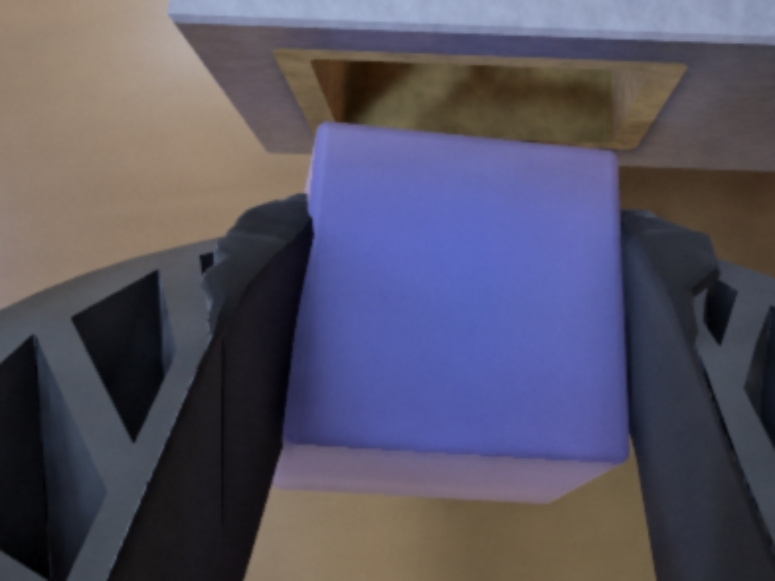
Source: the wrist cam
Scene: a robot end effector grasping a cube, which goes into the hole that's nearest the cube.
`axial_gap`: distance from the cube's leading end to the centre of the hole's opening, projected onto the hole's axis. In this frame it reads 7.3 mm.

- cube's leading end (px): (447, 184)
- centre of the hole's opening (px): (477, 105)
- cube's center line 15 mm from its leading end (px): (441, 328)
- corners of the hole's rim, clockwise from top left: (308, 58), (650, 71), (611, 143), (339, 133)
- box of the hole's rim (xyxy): [308, 58, 650, 143]
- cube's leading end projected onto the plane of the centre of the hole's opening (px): (450, 117)
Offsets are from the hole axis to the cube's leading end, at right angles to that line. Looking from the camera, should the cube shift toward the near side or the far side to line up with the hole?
Near side
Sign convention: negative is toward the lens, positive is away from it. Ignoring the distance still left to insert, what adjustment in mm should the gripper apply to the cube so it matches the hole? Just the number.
-5.5
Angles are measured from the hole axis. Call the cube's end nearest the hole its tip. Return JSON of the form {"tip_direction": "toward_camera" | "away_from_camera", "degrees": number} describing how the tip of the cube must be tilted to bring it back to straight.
{"tip_direction": "toward_camera", "degrees": 11}
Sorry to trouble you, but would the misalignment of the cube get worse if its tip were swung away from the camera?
Yes
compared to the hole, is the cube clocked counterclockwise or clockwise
clockwise
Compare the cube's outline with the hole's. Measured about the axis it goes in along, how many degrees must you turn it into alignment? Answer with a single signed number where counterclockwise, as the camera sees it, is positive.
+10 degrees
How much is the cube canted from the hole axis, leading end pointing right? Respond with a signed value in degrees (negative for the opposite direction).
0
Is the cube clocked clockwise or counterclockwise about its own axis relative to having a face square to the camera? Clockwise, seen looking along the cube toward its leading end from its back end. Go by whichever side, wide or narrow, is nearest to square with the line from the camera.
clockwise
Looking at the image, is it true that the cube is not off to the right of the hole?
Yes
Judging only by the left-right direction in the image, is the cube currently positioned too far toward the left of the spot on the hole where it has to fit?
Yes
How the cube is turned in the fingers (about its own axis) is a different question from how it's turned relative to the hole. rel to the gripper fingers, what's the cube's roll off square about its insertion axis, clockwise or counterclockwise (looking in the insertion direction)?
clockwise
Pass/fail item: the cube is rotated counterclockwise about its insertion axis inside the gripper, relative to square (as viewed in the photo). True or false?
False
